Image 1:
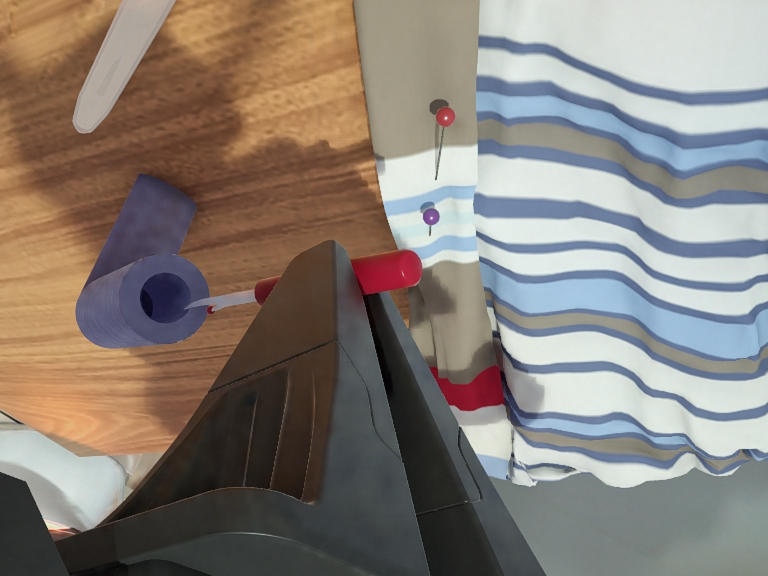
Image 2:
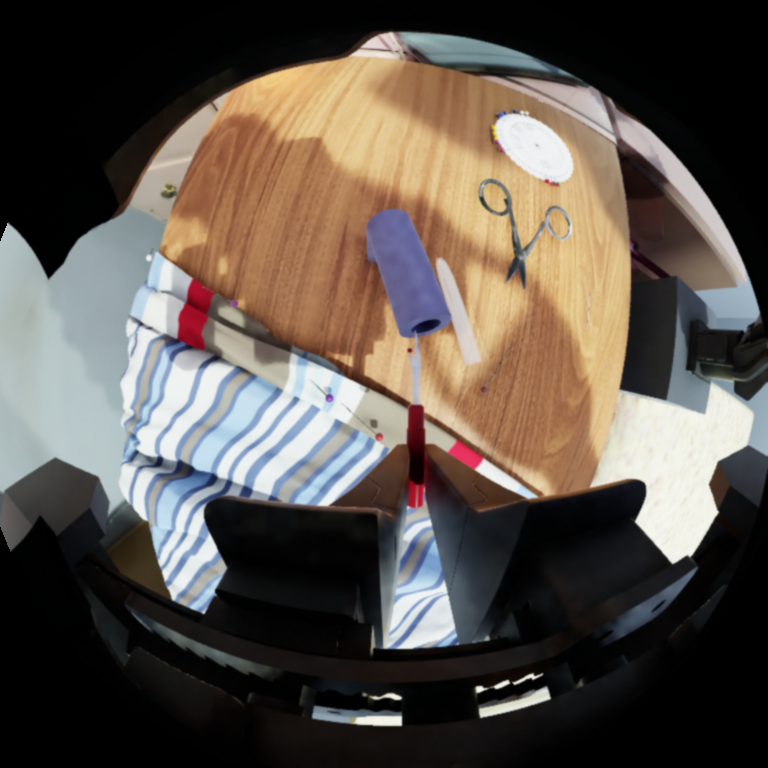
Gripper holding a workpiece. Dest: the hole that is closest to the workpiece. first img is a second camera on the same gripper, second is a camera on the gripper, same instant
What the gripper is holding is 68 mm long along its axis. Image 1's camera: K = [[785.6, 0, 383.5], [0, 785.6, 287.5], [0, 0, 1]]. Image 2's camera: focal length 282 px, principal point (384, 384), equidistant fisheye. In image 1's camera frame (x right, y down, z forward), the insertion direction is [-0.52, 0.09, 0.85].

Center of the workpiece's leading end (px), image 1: (183, 307)
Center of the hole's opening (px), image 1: (166, 298)
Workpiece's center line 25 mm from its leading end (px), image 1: (253, 294)
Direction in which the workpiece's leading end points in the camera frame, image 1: [-0.75, 0.12, 0.65]
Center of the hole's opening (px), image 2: (425, 326)
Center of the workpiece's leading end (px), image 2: (415, 330)
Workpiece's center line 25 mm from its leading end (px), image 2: (416, 397)
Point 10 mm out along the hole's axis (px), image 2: (433, 350)
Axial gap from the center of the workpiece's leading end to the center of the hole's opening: 0.7 mm
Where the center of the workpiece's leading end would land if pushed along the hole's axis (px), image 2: (414, 329)
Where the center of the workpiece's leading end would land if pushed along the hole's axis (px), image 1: (182, 307)
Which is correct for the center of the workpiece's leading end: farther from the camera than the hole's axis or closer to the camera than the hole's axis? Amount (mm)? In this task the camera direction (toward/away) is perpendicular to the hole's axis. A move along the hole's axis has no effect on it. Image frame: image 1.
3.1 mm farther
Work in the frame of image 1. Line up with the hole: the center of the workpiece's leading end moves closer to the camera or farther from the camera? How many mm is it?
3.1 mm closer
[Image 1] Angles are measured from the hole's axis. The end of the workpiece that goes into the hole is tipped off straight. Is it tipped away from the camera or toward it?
toward
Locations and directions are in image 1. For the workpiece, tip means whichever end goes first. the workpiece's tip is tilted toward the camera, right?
yes
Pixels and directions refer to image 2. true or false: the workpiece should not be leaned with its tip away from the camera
false
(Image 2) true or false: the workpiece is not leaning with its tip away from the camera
true
